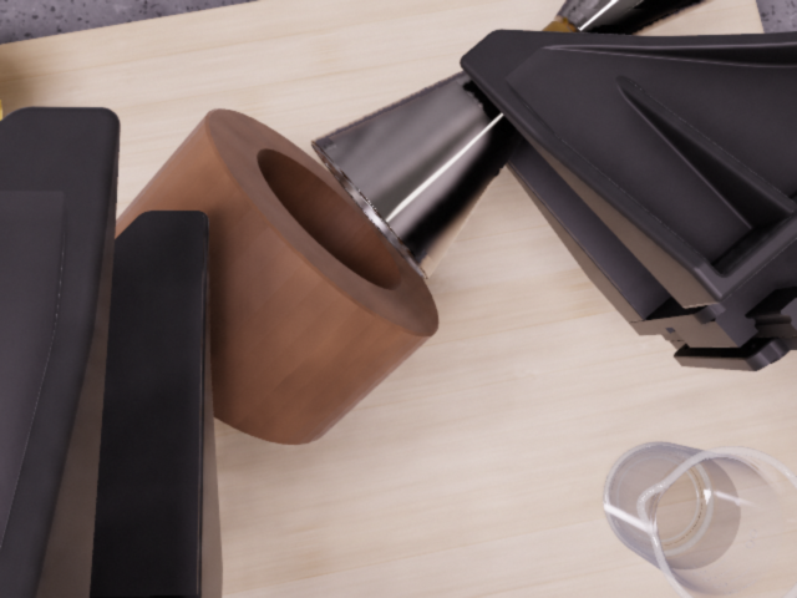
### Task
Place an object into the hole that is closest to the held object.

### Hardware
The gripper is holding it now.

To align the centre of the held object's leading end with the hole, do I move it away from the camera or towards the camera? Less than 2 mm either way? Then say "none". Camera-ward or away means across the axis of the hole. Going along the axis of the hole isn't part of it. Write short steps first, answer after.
Leading end at [368, 212], hole at [332, 218]
Gap along the axis ≈ 8.6 mm
Pushed straight in, it lands at [345, 235]
Its miss has a component of 3.4 px towards the camera
Scale that way ≈ 0.98 px/mm
Offset = 3.4 / 0.98 = 3.5 mm
Answer: Away
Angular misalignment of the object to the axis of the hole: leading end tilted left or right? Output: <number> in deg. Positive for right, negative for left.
-5
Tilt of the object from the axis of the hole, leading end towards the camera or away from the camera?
Towards
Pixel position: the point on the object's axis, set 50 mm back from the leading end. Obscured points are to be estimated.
[516, 85]
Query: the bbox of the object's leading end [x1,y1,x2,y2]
[308, 141, 426, 279]
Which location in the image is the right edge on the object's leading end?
[425, 280]
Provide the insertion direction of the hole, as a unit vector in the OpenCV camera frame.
[-0.70, 0.66, 0.27]
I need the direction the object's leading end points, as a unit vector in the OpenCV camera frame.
[-0.76, 0.65, 0.00]
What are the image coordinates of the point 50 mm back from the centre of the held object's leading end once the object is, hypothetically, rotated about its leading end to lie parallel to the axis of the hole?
[513, 65]
